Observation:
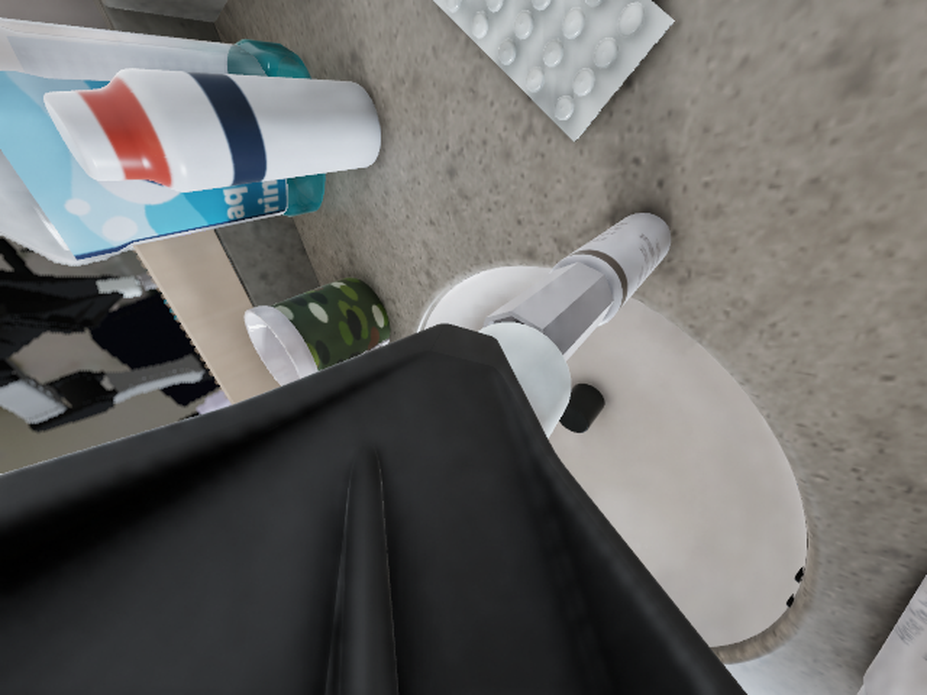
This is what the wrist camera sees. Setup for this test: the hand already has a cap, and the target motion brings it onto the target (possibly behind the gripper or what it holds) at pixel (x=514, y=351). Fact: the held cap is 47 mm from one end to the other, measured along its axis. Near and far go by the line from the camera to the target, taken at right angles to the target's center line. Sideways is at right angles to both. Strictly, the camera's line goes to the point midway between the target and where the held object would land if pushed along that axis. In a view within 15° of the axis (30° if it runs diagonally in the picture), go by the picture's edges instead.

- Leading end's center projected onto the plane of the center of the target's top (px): [526, 364]
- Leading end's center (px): [516, 374]
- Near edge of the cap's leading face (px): [554, 340]
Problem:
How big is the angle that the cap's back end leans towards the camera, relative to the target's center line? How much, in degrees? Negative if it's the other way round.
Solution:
12
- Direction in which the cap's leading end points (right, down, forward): [0.53, -0.34, 0.78]
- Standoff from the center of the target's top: 5.3 mm
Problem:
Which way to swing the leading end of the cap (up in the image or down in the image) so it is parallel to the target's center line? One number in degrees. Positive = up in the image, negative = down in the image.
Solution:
0
